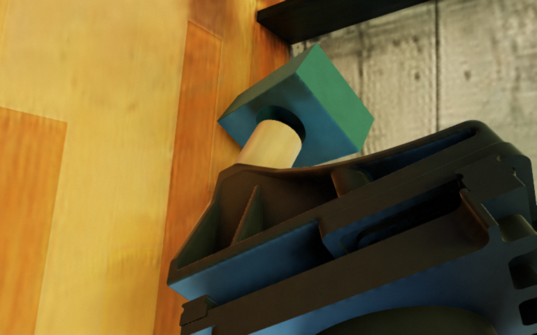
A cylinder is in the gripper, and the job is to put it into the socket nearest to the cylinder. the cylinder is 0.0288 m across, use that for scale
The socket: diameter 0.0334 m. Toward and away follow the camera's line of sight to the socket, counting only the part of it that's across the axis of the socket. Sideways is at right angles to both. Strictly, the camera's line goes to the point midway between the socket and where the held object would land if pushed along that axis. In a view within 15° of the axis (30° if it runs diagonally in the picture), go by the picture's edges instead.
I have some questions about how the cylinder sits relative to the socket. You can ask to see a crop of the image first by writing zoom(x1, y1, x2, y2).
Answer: zoom(240, 60, 370, 190)
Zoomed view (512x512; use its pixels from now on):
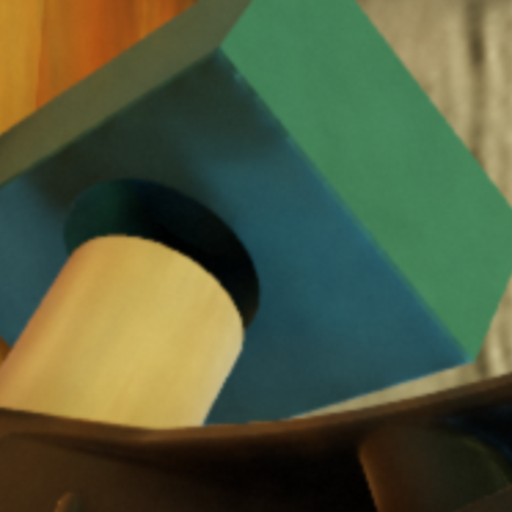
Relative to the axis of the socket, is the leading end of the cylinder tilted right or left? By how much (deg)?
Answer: Left, 2 deg
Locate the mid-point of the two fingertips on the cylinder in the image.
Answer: (22, 498)
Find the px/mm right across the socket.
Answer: 6.4
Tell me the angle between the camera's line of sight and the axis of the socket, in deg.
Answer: 49 deg
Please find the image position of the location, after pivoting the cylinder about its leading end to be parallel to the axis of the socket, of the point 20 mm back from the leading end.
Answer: (95, 396)
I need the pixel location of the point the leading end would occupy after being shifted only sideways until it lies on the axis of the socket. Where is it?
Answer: (132, 308)
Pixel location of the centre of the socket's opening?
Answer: (159, 266)
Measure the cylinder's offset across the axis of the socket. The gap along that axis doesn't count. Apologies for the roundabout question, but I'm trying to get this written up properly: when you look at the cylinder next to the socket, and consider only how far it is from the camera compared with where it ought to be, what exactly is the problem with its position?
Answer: It's too close to the camera
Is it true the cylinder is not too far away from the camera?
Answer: Yes
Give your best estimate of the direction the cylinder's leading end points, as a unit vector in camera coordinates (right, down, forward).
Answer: [0.42, -0.76, 0.50]
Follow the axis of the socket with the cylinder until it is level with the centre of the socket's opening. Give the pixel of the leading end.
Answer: (182, 262)
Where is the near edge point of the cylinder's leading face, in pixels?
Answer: (188, 254)
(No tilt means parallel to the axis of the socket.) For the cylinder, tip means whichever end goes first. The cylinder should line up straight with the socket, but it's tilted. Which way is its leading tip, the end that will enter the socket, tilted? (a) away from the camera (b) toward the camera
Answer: b
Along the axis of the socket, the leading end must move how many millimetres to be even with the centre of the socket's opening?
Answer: 10 mm
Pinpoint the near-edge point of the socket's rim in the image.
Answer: (200, 202)
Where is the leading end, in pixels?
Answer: (155, 304)
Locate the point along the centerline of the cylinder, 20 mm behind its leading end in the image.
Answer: (97, 404)
